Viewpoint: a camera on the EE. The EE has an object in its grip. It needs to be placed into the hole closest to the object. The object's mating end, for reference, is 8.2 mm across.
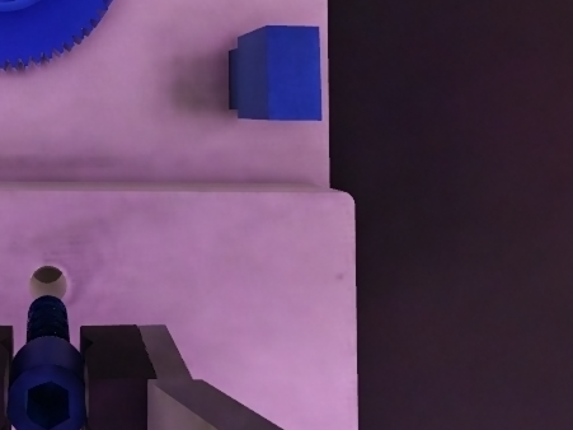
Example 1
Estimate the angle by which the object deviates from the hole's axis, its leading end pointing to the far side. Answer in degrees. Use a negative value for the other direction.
-4
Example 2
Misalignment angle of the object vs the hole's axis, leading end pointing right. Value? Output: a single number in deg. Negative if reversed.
1
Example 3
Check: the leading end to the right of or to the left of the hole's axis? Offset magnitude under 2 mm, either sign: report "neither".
neither
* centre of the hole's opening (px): (47,285)
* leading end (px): (47,313)
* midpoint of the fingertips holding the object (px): (46,359)
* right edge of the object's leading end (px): (67,312)
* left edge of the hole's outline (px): (29,285)
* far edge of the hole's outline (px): (48,303)
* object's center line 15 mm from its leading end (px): (47,356)
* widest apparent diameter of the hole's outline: 38 px
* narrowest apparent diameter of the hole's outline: 37 px
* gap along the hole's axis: 16.3 mm
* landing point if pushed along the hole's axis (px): (46,284)
